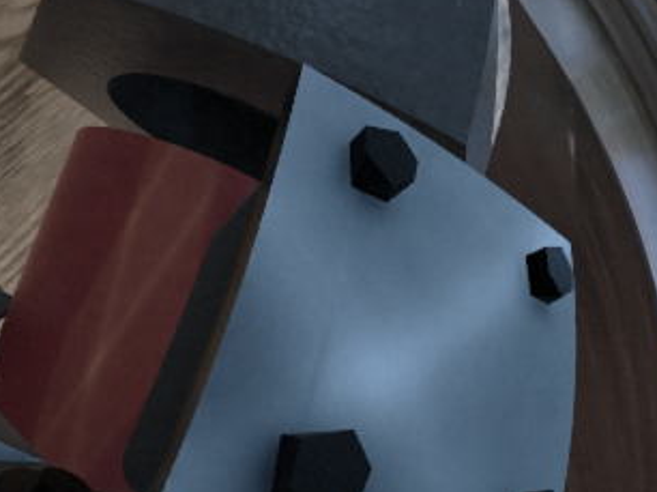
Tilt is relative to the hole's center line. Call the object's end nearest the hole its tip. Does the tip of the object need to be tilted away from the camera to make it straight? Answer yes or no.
no
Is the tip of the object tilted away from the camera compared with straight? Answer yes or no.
yes
